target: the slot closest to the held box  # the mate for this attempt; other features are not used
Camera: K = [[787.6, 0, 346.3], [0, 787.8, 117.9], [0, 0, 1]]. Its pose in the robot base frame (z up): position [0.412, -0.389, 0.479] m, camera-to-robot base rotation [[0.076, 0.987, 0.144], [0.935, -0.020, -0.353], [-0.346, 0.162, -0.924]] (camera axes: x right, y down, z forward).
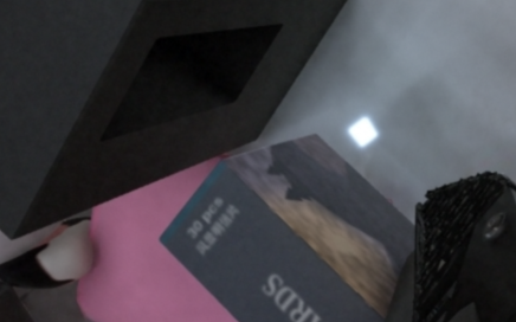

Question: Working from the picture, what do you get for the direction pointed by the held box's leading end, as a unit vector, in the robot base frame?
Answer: [-0.69, -0.73, -0.02]

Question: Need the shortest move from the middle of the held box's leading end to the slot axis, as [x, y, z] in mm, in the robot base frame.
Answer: [-10.2, 8.4, -1.2]

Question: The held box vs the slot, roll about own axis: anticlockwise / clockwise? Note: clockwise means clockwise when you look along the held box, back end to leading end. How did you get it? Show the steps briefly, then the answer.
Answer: Across its leading end, its midline runs from (217, 213) to (274, 142)
Matched to the slot, that would run from (219, 212) to (272, 142)
So it's rolled about 5° clockwise
So: Clockwise

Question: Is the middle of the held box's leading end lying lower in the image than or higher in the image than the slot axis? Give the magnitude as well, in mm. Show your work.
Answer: Leading end at (245, 178), slot at (202, 75)
Gap along the axis ≈ 22.9 mm
Pushed straight in, it lands at (174, 119)
Its miss has a component of 51.8 px toward the bottom of the picture
Scale that way ≈ 4.2 px/mm
Offset = 51.8 / 4.2 = 12.3 mm
So: 12.3 mm lower

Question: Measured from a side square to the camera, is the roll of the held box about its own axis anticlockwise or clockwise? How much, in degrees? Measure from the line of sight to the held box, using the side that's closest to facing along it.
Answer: 23° anticlockwise

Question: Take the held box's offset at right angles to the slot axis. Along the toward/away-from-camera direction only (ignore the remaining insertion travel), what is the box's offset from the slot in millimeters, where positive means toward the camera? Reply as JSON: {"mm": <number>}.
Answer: {"mm": -4.8}

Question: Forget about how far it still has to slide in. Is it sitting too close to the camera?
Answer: No

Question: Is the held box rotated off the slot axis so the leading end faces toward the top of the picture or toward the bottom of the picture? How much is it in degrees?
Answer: 4° up

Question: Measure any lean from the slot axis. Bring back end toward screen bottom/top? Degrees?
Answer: Toward screen top, 4°

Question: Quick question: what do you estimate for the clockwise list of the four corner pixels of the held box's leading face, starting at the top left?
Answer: (219, 157), (315, 131), (264, 193), (154, 239)

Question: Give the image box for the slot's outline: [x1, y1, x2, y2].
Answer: [98, 23, 284, 142]

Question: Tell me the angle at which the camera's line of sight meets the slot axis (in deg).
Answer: 70

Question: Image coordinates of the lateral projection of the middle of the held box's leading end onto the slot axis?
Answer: (275, 134)

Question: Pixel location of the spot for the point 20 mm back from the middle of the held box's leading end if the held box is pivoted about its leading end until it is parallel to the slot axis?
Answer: (310, 232)
